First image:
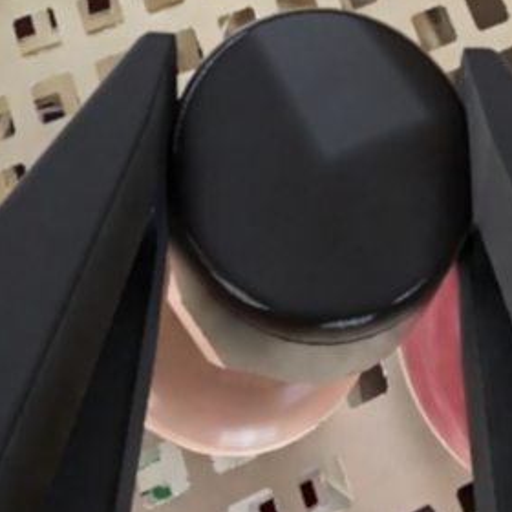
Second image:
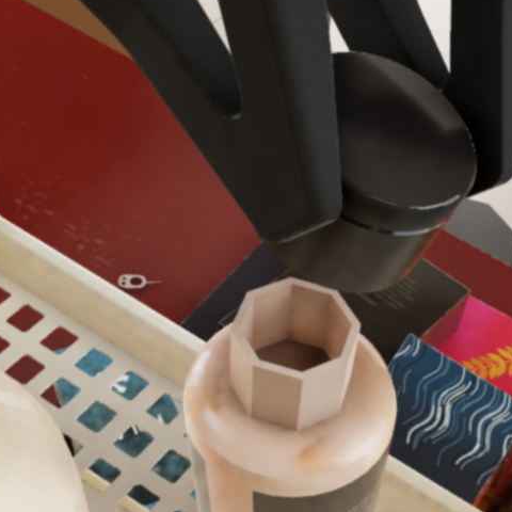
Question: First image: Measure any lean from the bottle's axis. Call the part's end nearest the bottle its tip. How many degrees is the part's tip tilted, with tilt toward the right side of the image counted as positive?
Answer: 10°
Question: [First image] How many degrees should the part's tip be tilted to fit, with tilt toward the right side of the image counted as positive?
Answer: -10°
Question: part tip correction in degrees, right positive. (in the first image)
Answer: -10
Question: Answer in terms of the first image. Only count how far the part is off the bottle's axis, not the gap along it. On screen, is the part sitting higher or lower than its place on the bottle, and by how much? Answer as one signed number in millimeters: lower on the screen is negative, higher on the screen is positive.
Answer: +4.0 mm
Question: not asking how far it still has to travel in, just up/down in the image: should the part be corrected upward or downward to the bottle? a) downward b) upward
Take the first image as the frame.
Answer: a
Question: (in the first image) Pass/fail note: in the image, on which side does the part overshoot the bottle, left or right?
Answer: Left
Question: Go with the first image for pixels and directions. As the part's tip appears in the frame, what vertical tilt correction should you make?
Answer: Tip tilted up
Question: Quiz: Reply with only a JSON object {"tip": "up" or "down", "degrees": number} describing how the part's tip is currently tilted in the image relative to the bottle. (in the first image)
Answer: {"tip": "down", "degrees": 14}
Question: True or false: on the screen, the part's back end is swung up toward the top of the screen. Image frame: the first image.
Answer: True
